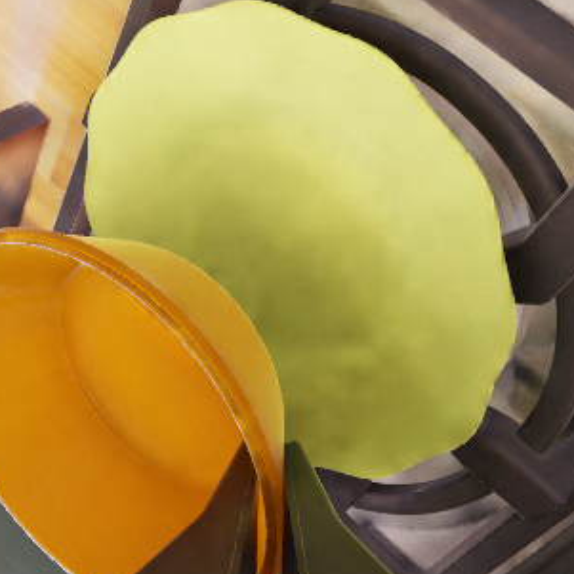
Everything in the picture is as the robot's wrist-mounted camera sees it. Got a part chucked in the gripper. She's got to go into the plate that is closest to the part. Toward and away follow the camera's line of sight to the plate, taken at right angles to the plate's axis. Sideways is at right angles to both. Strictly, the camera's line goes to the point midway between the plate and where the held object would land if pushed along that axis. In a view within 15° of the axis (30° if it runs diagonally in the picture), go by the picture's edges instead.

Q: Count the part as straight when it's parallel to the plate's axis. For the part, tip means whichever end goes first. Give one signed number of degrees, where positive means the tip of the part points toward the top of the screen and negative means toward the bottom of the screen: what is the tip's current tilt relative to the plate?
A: 3.3

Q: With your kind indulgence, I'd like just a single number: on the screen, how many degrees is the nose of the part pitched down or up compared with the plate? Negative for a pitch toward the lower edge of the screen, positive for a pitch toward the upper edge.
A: +3.3°

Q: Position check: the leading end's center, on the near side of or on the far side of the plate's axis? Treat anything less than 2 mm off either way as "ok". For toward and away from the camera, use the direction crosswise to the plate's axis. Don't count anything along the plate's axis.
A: far side

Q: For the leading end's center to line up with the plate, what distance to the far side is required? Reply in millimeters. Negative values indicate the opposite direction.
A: -15.2
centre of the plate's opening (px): (258, 265)
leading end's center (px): (170, 364)
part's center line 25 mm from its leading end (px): (87, 436)
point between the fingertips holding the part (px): (272, 473)
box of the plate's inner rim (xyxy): [110, 69, 450, 440]
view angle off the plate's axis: 43.3 deg
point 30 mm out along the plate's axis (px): (162, 332)

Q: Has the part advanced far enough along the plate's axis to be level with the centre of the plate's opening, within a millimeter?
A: no
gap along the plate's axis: 20.7 mm
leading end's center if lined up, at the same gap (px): (195, 310)
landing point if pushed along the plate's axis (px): (231, 318)
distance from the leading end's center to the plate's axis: 16.2 mm
